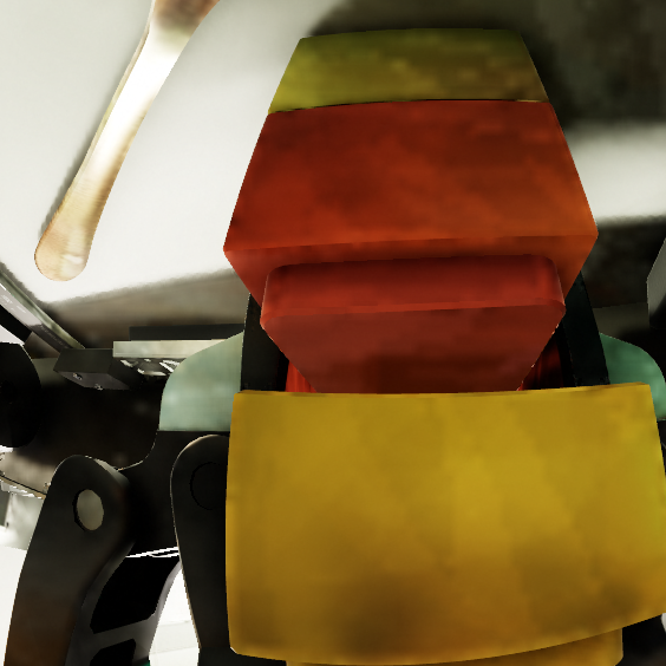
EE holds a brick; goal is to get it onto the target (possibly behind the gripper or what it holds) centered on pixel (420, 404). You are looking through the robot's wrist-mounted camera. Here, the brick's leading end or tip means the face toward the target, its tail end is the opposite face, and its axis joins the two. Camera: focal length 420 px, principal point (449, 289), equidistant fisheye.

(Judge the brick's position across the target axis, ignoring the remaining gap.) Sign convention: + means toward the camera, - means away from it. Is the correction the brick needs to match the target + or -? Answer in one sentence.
The correction is +.

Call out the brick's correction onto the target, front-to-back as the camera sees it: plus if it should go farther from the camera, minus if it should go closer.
-2 mm

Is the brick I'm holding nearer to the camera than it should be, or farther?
It's farther than it should be.
